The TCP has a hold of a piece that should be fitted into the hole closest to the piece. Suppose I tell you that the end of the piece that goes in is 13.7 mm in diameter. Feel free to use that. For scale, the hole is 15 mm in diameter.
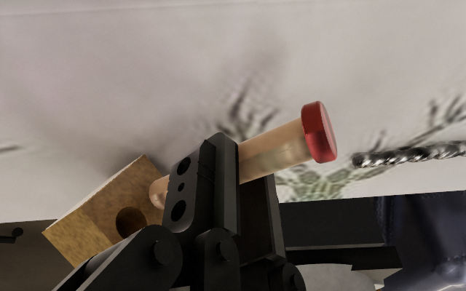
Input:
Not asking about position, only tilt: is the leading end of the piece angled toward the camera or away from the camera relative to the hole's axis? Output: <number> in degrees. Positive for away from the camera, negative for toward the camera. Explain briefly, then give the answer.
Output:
If it were straight, the piece would be seen about 44° from end-on
It's seen about 38° from end-on
Its back end leans 44 - 38 = 6° toward the camera, so its leading end points away from the camera
Answer: 6
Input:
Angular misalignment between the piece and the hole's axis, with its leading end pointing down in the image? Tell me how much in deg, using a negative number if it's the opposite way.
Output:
-5
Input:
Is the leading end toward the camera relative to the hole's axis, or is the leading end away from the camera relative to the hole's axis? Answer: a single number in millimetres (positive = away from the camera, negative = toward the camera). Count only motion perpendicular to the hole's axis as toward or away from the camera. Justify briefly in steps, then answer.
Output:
Leading end at [161, 194], hole at [132, 224]
Gap along the axis ≈ 6.6 mm
Pushed straight in, it lands at [152, 199]
Its miss has a component of 29.1 px away from the camera
Scale that way ≈ 1.85 px/mm
Offset = 29.1 / 1.85 = 15.7 mm
Answer: 15.7
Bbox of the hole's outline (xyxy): [115, 206, 147, 242]
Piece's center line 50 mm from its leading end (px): [245, 162]
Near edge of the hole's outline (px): [117, 232]
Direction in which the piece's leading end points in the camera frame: [-0.73, 0.32, 0.60]
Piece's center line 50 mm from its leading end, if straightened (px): [246, 146]
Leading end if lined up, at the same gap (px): [141, 219]
